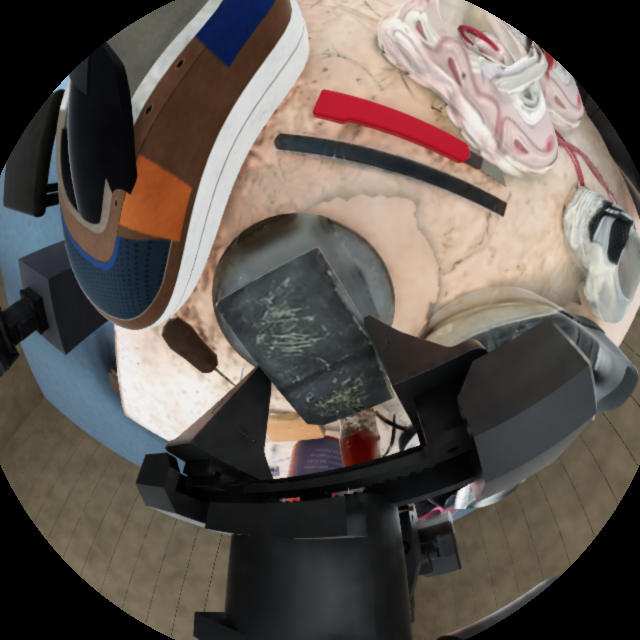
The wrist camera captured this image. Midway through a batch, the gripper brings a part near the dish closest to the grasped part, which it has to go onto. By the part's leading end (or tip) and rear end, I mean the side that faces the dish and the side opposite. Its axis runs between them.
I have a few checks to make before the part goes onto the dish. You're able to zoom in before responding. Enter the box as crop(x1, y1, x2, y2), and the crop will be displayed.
crop(140, 180, 490, 530)
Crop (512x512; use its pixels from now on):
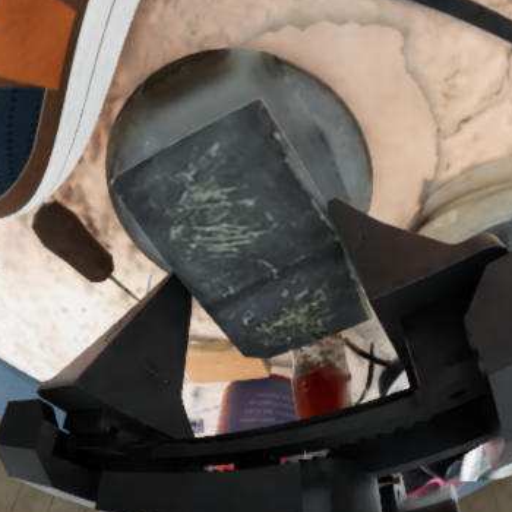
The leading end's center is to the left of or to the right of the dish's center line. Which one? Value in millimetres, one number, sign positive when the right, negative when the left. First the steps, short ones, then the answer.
Leading end at (255, 243), dish at (233, 194)
Gap along the axis ≈ 31.2 mm
Pushed straight on, it lands at (259, 208)
Its miss has a component of 28.0 px to the right
Scale that way ≈ 2.04 px/mm
Offset = 28.0 / 2.04 = 13.7 mm
=> +13.7
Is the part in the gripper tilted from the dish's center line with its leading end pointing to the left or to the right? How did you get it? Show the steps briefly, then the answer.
Leading end at (255, 243)
10 mm back along its center line: (252, 256)
If it were straight, that would be at (253, 258)
The difference has a component of 1.1 px to the left
At about 2.53 px/mm, that's 1.1 / 2.53 = 0.4 mm
Its rear end leans asin(0.4 / 10) = 2° that way, so its leading end points to the right
=> Right
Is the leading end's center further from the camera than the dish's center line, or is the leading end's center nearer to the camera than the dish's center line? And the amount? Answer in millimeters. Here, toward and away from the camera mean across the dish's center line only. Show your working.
Leading end at (255, 243), dish at (233, 194)
Gap along the axis ≈ 31.2 mm
Pushed straight on, it lands at (259, 208)
Its miss has a component of 9.4 px further from the camera
Scale that way ≈ 1.8 px/mm
Offset = 9.4 / 1.8 = 5.2 mm
=> 5.2 mm further
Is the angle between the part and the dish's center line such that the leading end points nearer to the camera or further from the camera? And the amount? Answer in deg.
3° further
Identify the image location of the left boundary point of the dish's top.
(104, 169)
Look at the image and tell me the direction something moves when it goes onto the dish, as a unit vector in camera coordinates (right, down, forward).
[0.04, -0.46, 0.88]
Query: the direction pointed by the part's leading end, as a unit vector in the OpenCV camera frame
[0.08, -0.41, 0.91]
